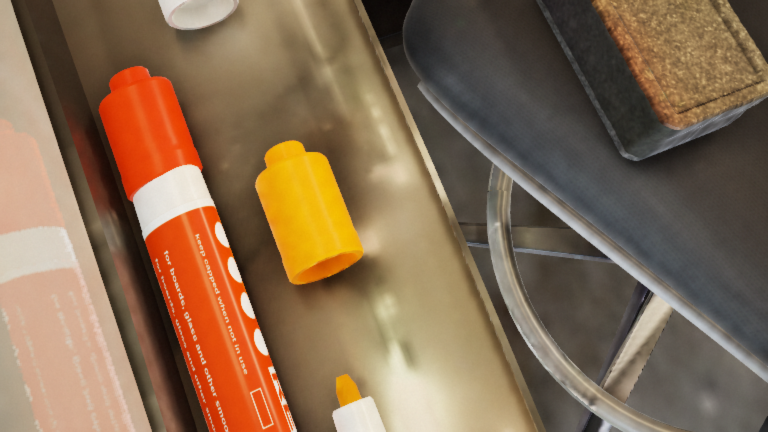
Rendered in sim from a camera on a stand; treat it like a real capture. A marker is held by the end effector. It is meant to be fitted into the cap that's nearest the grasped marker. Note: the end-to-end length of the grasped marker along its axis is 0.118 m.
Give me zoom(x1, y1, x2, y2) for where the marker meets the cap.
zoom(190, 172, 450, 432)
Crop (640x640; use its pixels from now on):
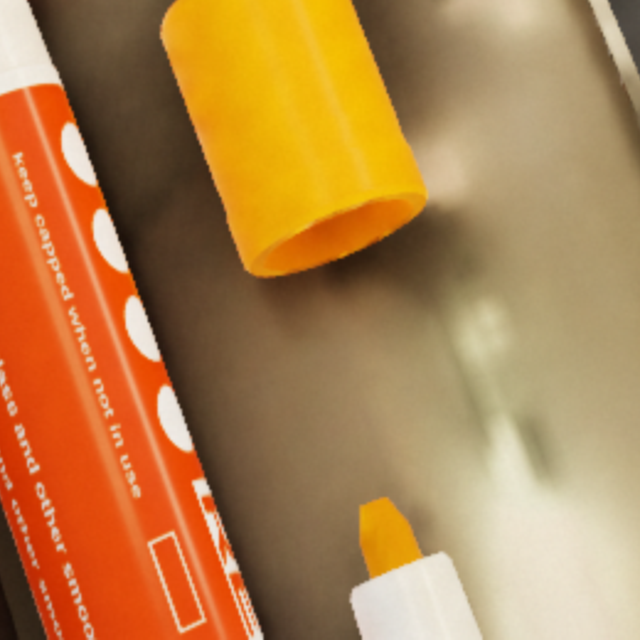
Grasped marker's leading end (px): [373, 502]
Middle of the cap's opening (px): [339, 235]
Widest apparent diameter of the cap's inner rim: 152 px
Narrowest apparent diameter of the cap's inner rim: 36 px
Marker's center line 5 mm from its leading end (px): [393, 556]
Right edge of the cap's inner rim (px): [410, 206]
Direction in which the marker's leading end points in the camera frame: [-0.38, -0.89, 0.27]
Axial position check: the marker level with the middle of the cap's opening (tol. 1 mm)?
No
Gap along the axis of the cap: 23.1 mm
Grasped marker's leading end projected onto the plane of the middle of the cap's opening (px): [279, 265]
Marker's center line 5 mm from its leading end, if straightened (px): [394, 555]
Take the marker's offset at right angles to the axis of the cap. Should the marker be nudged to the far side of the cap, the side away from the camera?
No
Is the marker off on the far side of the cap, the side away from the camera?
Yes
